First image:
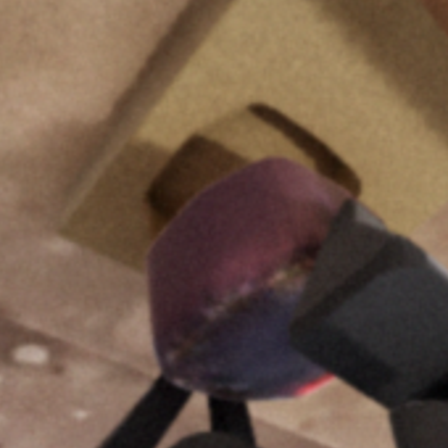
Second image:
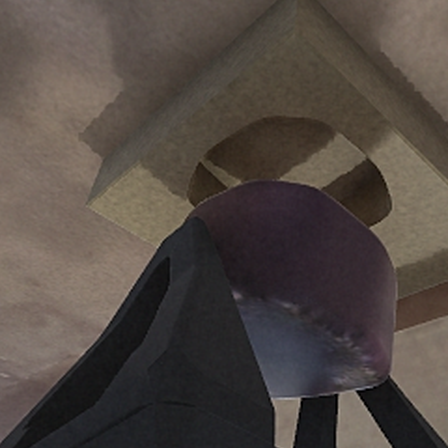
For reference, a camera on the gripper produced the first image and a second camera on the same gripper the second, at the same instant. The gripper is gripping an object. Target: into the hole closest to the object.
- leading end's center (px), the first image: [268, 246]
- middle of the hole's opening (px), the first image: [256, 205]
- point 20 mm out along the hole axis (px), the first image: [268, 241]
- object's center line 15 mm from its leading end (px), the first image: [280, 283]
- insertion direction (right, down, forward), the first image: [-0.22, -0.65, 0.73]
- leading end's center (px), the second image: [284, 252]
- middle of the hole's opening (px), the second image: [286, 200]
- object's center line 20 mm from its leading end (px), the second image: [271, 307]
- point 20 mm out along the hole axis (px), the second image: [283, 247]
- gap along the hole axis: 22.6 mm
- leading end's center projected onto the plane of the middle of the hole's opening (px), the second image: [287, 200]
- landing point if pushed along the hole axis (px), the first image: [255, 204]

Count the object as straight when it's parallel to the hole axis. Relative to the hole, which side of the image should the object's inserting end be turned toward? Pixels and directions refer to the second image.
Left

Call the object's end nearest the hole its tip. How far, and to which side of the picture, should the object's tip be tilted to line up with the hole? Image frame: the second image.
8° to the left

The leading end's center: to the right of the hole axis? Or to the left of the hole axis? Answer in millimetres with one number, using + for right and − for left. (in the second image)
+0.4

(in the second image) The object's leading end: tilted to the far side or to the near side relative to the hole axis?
near side
